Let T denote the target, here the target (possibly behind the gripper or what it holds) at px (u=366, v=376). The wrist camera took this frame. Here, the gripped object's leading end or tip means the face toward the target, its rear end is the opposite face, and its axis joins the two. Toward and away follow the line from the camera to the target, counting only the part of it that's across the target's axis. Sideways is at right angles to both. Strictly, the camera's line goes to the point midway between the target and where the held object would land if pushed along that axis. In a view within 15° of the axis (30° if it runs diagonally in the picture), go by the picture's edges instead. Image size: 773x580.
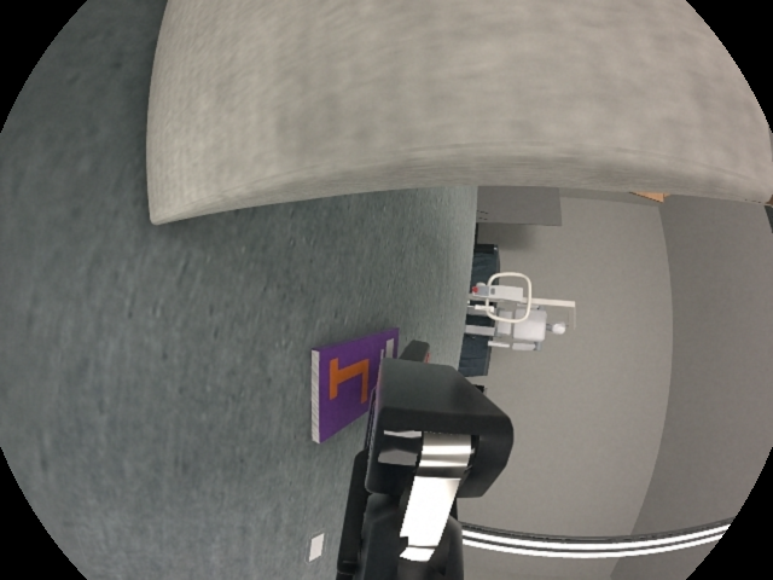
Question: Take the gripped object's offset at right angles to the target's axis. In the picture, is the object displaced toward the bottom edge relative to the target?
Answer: Yes

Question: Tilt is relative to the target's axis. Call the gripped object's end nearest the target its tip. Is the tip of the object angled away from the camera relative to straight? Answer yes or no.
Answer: no

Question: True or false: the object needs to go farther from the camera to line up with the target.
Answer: False
